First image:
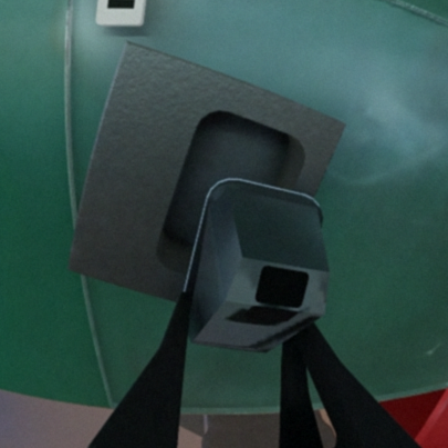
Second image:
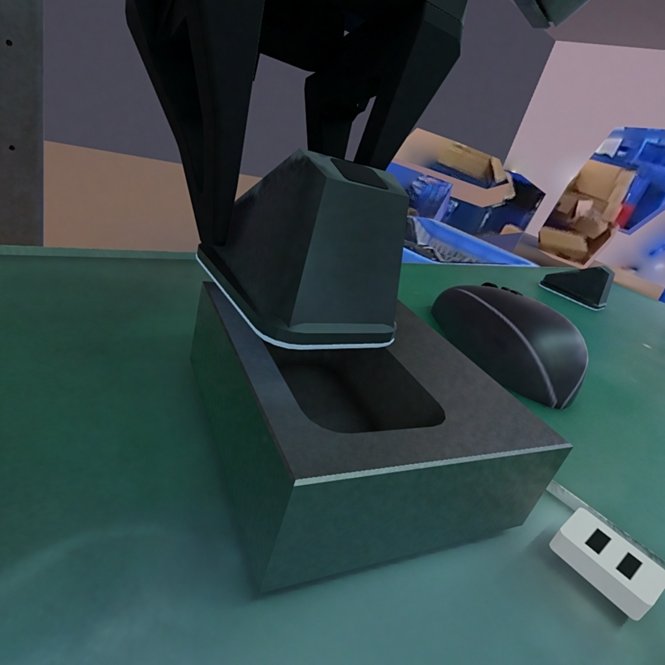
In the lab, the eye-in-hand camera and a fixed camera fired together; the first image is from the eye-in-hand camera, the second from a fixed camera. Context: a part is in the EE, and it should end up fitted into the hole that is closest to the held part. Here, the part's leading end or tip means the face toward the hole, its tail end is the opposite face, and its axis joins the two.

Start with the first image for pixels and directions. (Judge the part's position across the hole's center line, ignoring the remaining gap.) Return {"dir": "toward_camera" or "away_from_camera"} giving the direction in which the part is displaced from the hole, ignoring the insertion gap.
{"dir": "away_from_camera"}

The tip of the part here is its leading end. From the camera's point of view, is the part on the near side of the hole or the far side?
The far side.

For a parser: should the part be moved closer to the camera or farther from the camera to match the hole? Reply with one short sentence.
It should be moved closer to the camera.

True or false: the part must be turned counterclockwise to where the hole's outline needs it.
False

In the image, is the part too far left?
No

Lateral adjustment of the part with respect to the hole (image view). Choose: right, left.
Left

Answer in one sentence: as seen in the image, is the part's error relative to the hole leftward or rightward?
Its error is rightward.
